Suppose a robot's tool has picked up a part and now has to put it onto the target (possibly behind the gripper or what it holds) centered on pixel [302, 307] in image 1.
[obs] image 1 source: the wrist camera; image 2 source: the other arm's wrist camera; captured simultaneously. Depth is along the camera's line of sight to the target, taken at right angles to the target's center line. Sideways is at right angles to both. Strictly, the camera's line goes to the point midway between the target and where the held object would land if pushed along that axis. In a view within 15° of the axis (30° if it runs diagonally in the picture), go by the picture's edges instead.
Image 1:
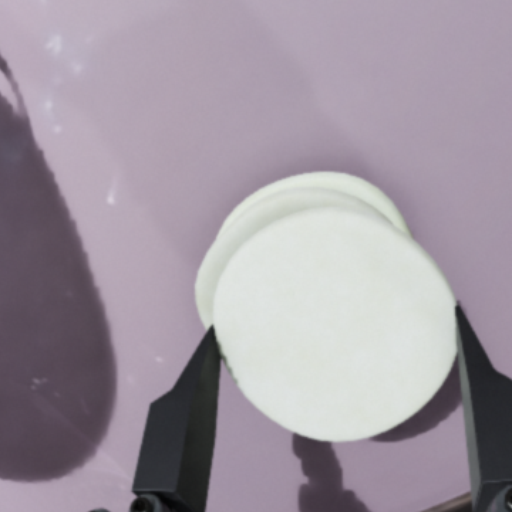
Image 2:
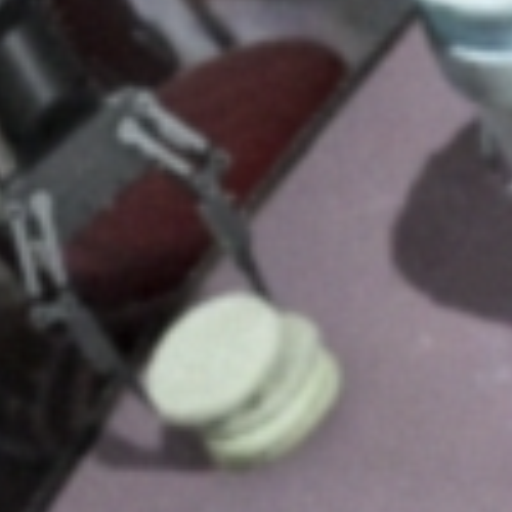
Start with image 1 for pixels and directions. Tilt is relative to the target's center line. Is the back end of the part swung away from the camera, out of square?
No
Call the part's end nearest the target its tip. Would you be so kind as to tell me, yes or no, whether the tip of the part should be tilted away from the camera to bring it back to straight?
No
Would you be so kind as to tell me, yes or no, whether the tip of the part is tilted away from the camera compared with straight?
Yes
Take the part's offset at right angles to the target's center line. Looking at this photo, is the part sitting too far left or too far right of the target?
It's sitting too far right.
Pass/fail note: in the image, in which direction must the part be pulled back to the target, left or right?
Left
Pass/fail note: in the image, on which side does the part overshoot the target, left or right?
Right
